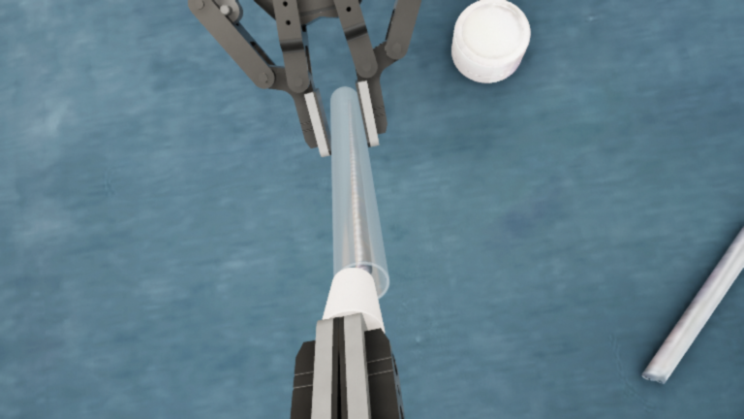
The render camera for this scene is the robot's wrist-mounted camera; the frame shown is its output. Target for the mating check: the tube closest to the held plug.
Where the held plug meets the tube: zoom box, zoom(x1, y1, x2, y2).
zoom(280, 240, 410, 370)
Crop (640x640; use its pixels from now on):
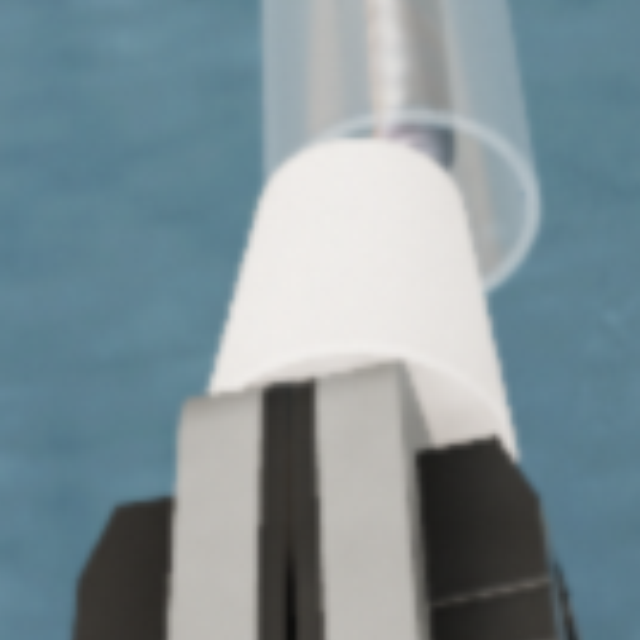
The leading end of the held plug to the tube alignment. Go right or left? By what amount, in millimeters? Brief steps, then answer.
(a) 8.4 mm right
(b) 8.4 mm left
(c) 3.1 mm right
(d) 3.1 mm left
Leading end at (361, 214), tube at (403, 220)
Gap along the axis ≈ 4.1 mm
Pushed straight in, it lands at (358, 177)
Its miss has a component of 41.3 px left
Scale that way ≈ 13.23 px/mm
Offset = 41.3 / 13.23 = 3.1 mm
Final answer: c
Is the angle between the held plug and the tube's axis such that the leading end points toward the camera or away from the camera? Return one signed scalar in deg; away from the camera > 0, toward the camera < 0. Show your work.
If it were straight, the held plug would be seen about 41° from end-on
It's seen about 39° from end-on
Its tail end leans 41 - 39 = 2° toward the camera, so its leading end points away from the camera
Final answer: 2
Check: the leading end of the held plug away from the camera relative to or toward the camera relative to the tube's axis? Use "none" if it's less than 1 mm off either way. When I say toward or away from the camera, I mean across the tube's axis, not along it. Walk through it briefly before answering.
Leading end at (361, 214), tube at (403, 220)
Gap along the axis ≈ 4.1 mm
Pushed straight in, it lands at (358, 177)
Its miss has a component of 47.0 px toward the camera
Scale that way ≈ 10.07 px/mm
Offset = 47.0 / 10.07 = 4.7 mm
Final answer: toward
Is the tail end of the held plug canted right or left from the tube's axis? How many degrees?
4° left
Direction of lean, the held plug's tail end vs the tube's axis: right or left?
left
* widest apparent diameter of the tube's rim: 241 px
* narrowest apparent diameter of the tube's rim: 184 px
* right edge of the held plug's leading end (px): (465, 208)
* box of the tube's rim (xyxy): [283, 125, 522, 311]
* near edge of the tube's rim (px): (396, 125)
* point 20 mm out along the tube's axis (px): (422, 414)
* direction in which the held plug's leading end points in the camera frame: [-0.02, -0.51, 0.86]
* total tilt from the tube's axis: 4°
